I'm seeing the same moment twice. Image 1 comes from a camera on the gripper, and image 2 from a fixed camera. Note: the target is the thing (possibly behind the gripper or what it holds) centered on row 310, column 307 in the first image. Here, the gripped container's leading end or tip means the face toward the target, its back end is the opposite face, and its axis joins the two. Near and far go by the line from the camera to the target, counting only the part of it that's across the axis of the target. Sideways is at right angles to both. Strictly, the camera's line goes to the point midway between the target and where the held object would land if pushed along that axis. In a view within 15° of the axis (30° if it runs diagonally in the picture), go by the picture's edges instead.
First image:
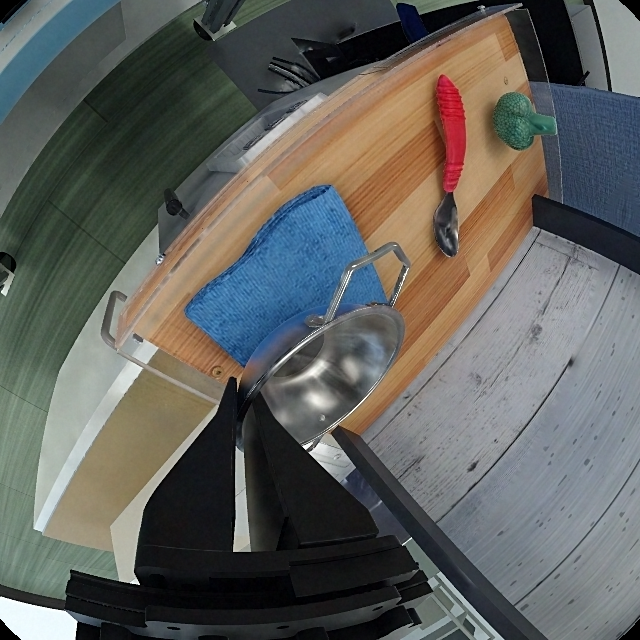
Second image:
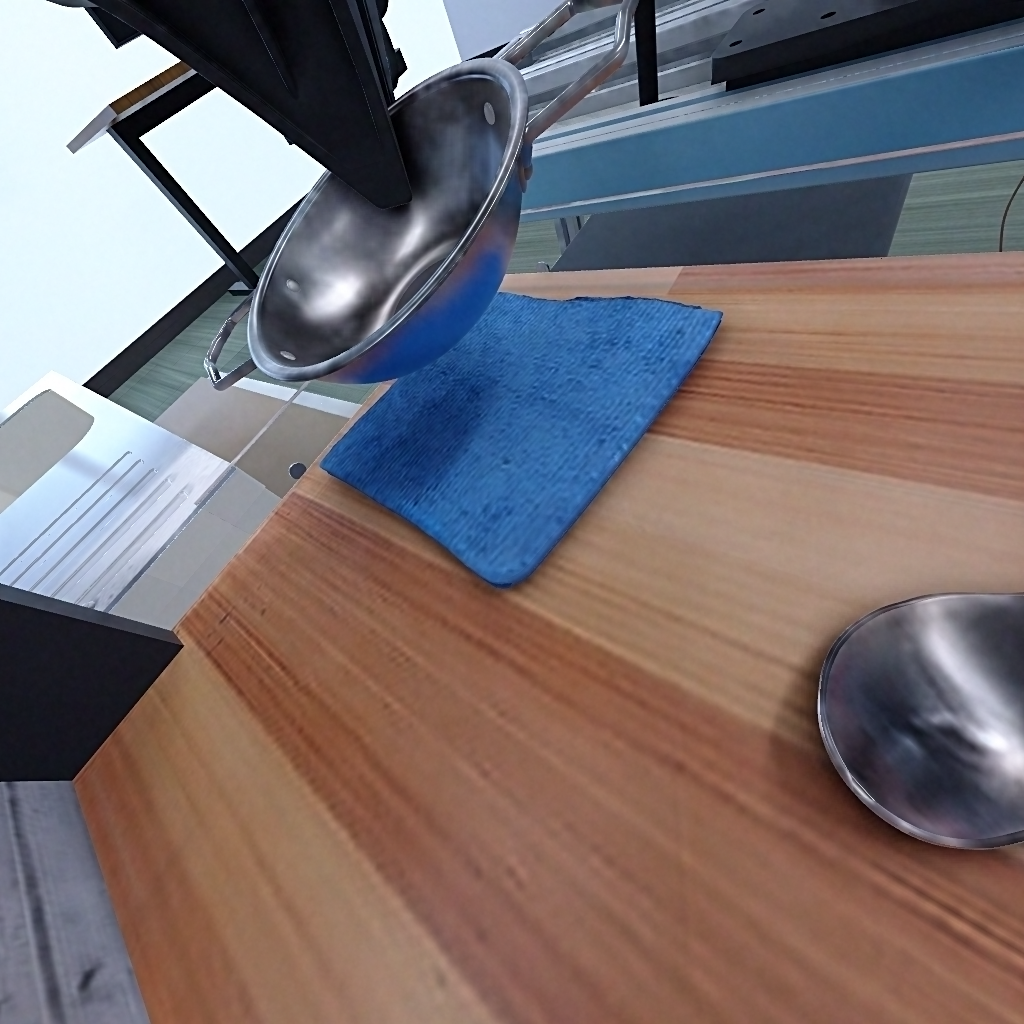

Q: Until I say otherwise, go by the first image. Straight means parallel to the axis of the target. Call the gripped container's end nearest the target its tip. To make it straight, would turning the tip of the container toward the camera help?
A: No
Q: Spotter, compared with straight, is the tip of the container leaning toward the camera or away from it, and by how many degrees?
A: Toward the camera, 14°
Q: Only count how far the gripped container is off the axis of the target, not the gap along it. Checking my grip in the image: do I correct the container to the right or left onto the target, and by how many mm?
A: Right, 20.4 mm
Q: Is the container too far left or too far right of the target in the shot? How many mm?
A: Left, 20.4 mm
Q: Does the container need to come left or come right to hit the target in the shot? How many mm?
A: Right, 20.4 mm
